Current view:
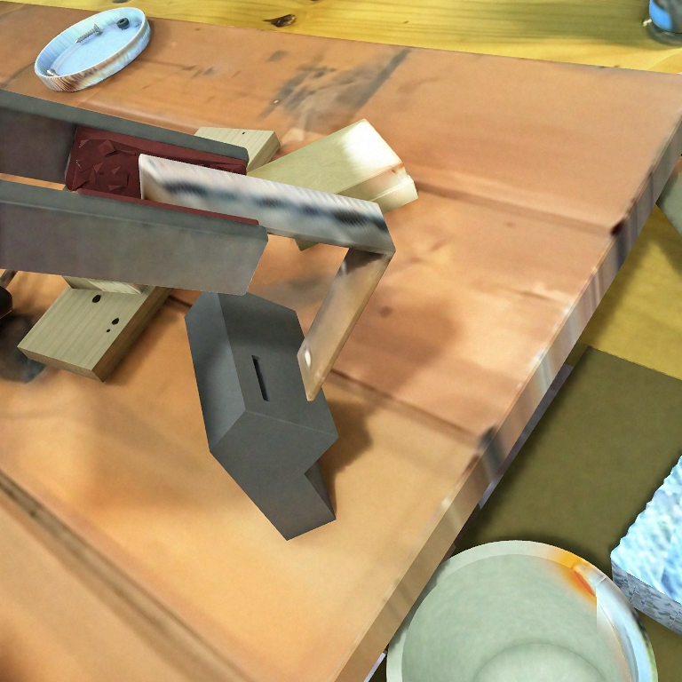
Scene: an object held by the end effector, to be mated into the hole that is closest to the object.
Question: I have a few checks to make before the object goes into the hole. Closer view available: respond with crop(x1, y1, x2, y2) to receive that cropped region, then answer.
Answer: crop(180, 140, 480, 440)
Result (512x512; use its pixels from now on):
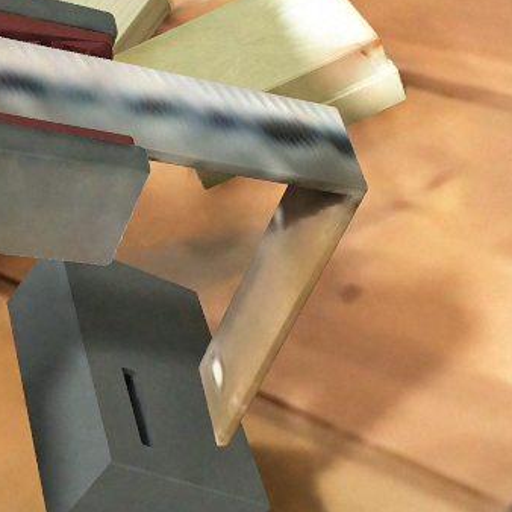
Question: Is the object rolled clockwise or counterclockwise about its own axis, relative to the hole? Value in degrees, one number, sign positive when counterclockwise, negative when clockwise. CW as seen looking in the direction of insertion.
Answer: 0
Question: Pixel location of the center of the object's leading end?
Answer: [211, 406]
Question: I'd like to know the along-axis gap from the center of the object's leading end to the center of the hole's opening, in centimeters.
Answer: 1.0 cm
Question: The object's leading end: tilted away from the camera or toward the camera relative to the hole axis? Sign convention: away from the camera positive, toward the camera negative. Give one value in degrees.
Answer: +15
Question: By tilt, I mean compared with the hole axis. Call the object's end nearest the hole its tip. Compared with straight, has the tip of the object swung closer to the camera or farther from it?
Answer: farther
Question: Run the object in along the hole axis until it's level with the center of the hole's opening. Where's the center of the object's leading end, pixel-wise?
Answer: [182, 439]
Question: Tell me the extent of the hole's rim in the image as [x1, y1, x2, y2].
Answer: [121, 366, 159, 449]
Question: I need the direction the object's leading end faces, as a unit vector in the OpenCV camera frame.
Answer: [-0.39, 0.65, 0.65]
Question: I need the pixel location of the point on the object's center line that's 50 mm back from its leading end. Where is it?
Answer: [324, 211]
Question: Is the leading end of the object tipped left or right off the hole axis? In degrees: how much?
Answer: Right, 9°
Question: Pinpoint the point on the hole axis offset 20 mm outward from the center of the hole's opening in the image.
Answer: [200, 334]
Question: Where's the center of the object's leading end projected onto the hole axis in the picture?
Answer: [168, 373]
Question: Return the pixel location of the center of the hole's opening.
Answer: [139, 407]
